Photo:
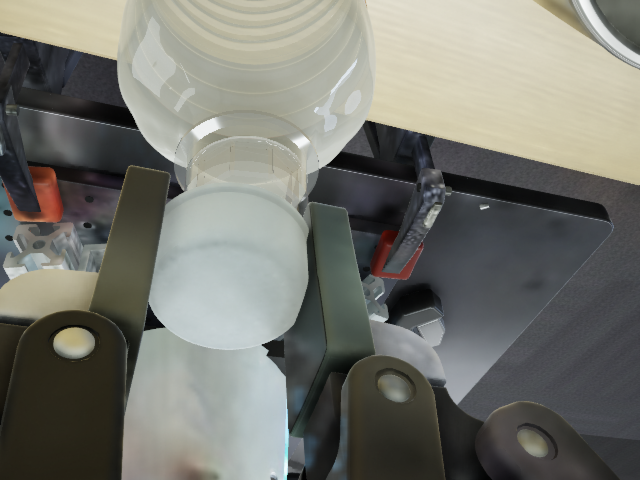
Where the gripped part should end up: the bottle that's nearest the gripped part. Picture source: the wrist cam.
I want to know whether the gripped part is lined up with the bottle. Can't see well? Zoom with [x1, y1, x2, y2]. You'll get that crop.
[20, 10, 360, 350]
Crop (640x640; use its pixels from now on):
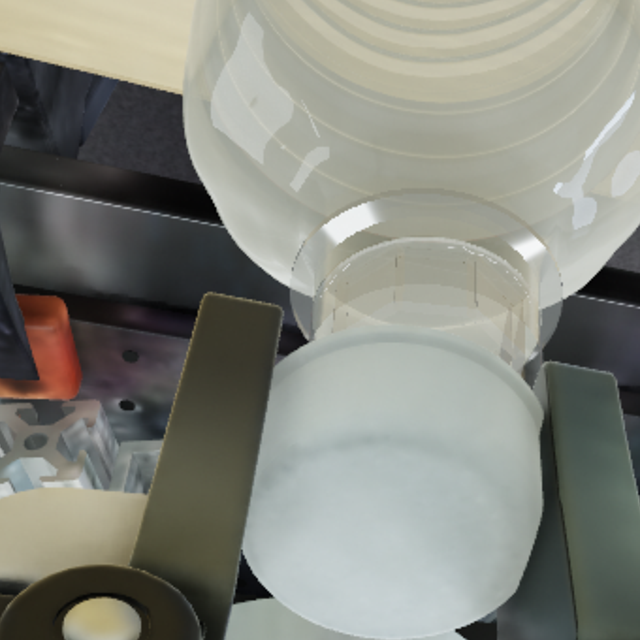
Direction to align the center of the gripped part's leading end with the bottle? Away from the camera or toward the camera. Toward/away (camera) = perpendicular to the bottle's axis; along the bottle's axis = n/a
away
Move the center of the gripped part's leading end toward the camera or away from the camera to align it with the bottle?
away
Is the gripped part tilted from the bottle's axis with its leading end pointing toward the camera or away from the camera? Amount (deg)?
away, 11°
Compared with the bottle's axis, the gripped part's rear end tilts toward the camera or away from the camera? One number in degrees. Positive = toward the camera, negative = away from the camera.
11
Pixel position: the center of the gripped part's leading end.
[397, 452]
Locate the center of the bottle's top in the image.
[425, 373]
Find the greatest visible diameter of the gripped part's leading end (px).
310 px
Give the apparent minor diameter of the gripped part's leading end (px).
240 px
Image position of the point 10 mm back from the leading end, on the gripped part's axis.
[393, 523]
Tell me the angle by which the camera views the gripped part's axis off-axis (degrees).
39°
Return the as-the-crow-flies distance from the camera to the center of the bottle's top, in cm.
13.4 cm
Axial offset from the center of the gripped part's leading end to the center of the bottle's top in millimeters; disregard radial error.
16.9 mm
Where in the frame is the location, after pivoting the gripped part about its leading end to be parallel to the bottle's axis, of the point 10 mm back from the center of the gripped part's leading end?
[393, 538]
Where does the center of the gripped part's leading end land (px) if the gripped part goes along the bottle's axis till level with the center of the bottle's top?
[402, 326]
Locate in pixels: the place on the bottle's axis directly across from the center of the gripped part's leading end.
[422, 497]
